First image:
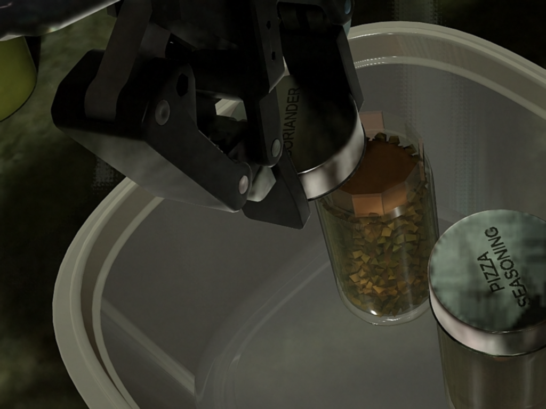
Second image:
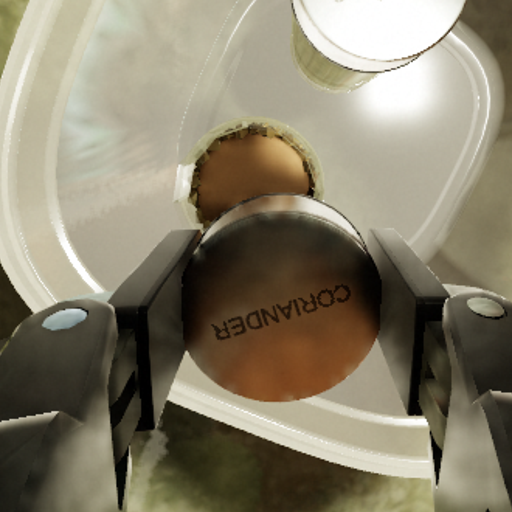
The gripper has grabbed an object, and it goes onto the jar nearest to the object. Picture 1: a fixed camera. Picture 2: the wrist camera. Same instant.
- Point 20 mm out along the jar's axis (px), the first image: [360, 113]
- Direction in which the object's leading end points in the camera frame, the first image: [0.23, 0.59, 0.78]
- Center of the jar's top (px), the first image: [367, 152]
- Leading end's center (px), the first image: [300, 150]
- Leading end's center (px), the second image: [281, 280]

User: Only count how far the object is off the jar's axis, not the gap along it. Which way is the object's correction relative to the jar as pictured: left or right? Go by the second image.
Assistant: Left
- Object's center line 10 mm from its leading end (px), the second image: [281, 300]
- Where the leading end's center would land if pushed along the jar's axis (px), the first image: [302, 159]
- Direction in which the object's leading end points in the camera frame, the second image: [-0.07, -0.15, 0.99]

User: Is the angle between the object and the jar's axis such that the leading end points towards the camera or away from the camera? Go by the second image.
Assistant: Towards

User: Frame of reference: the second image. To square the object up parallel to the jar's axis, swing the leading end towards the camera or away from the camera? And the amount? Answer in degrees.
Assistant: Away, 2.9°
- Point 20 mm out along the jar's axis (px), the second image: [239, 213]
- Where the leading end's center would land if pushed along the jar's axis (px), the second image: [282, 273]
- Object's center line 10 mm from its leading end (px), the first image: [293, 131]
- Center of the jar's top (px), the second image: [249, 196]

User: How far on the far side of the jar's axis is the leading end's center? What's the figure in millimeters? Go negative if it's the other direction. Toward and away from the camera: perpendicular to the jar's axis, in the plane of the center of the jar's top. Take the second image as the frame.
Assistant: 18.4

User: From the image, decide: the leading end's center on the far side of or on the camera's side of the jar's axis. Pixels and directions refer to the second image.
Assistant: Far side
